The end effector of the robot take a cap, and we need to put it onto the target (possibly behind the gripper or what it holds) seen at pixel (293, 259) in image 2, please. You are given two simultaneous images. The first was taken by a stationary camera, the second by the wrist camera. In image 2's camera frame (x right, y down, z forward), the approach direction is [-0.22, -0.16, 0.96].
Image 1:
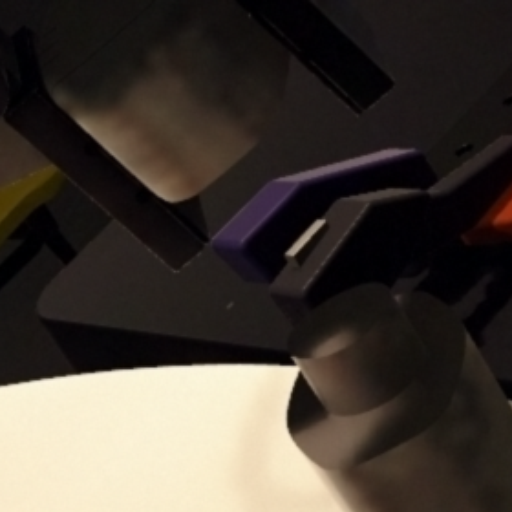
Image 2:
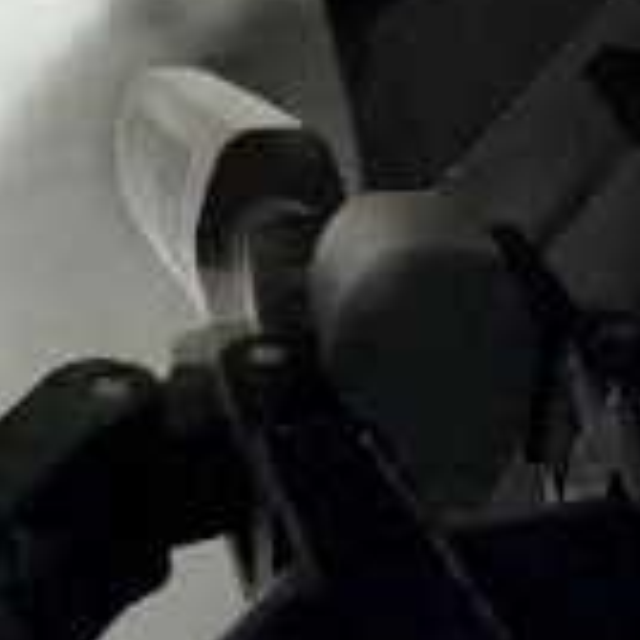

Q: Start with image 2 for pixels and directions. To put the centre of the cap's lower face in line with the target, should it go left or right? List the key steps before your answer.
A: Leading end at (395, 334), target at (293, 259)
Gap along the axis ≈ 41.9 mm
Pushed straight on, it lands at (305, 255)
Its miss has a component of 11.6 px right
Scale that way ≈ 5.24 px/mm
Offset = 11.6 / 5.24 = 2.2 mm
Final answer: left
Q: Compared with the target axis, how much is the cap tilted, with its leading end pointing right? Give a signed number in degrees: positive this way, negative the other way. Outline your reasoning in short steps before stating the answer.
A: Leading end at (395, 334)
20 mm back along its center line: (423, 405)
If it were straight, that would be at (454, 385)
The difference has a component of 27.9 px left
At about 6.92 px/mm, that's 27.9 / 6.92 = 4.0 mm
Its tail end leans asin(4.0 / 20) = 12° that way, so its leading end points right
Final answer: +12
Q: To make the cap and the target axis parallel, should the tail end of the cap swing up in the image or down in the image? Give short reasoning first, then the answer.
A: Leading end at (395, 334)
20 mm back along its center line: (423, 405)
If it were straight, that would be at (454, 385)
The difference has a component of 18.2 px down in the image
At about 6.95 px/mm, that's 18.2 / 6.95 = 2.6 mm
Its tail end leans asin(2.6 / 20) = 7° that way, so its leading end points up in the image
Final answer: up
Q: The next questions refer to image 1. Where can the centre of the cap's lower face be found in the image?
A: (210, 93)
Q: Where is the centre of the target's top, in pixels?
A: (338, 320)
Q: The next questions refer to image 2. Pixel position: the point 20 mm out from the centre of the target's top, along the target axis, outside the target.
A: (331, 293)
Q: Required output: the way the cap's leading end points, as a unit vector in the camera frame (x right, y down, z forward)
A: [-0.01, -0.29, 0.96]
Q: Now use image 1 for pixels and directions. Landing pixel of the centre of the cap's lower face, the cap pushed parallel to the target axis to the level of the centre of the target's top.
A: (350, 311)
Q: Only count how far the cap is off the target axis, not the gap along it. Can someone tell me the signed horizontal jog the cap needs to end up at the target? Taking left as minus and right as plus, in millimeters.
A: -2.3 mm
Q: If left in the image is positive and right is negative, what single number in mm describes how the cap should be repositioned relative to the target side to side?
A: +2.3 mm
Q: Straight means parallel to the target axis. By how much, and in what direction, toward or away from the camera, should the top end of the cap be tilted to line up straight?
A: 5° away from the camera
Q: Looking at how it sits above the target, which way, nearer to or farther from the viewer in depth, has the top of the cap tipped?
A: Toward the viewer
